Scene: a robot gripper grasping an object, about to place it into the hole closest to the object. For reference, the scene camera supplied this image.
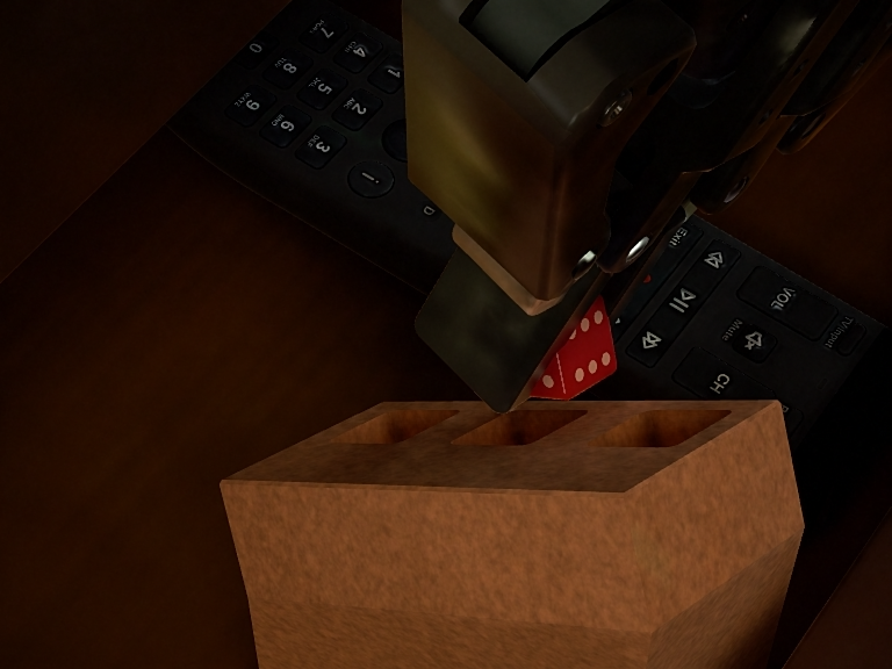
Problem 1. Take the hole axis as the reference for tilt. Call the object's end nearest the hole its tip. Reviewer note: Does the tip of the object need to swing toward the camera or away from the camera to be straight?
The tip needs to swing 5° toward the camera.
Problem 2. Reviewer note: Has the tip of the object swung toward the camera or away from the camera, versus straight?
The tip has swung 5° away from the camera.
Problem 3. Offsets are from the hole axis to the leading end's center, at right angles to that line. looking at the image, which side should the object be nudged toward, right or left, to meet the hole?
left
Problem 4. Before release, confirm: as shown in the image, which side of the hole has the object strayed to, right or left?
Right
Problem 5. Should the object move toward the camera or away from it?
away
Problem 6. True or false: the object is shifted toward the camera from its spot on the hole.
True
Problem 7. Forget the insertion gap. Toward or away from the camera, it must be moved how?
Away from the camera
